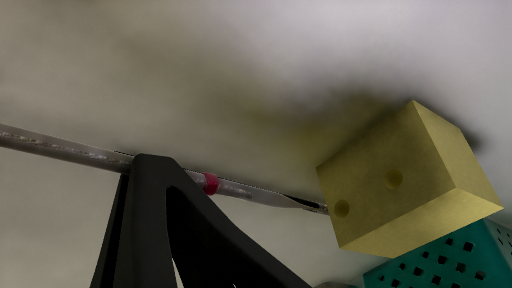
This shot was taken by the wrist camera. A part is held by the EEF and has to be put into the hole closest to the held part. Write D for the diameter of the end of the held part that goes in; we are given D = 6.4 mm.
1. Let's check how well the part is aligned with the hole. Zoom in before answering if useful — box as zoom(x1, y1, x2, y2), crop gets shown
zoom(270, 160, 370, 260)
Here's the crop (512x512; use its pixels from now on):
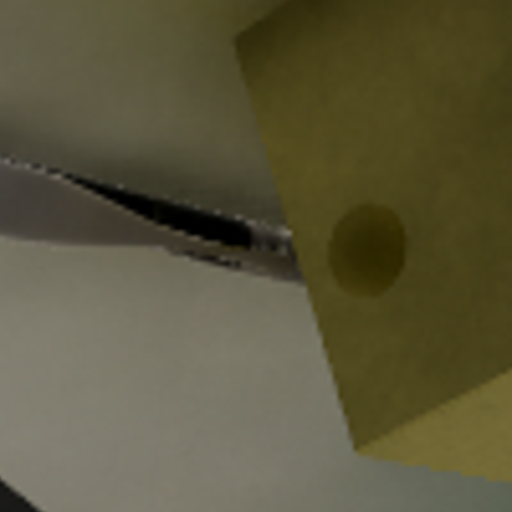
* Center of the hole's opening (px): (366, 250)
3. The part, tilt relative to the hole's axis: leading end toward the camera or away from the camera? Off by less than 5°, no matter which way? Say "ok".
ok
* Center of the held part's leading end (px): (293, 268)
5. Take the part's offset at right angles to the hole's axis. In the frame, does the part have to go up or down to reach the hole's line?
It has to go up in the frame.
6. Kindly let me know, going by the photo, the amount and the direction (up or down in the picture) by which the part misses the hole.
Down, 3.4 mm
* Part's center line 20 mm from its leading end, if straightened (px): (145, 230)
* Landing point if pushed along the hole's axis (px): (318, 274)
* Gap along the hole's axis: 3.7 mm
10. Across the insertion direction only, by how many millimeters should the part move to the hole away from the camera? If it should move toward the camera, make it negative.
-4.9 mm
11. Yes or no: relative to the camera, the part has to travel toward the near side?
Yes
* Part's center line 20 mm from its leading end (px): (148, 233)
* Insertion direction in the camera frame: [0.75, 0.26, 0.60]
